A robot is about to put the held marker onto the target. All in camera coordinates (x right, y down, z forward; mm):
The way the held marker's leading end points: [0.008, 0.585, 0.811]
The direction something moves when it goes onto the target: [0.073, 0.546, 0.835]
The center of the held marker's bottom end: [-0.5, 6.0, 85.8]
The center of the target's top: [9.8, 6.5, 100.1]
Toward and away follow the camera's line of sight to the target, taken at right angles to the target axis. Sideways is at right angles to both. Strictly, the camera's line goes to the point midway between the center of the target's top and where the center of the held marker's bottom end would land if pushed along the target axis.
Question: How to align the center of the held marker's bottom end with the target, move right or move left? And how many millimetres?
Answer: right, 9.6 mm
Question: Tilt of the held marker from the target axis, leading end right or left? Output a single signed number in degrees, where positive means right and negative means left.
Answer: -4
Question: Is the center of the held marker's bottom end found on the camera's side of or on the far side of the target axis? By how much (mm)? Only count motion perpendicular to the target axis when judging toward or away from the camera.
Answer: camera's side, 7.1 mm
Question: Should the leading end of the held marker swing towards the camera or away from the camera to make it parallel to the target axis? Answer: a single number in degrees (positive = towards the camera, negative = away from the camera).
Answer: -3
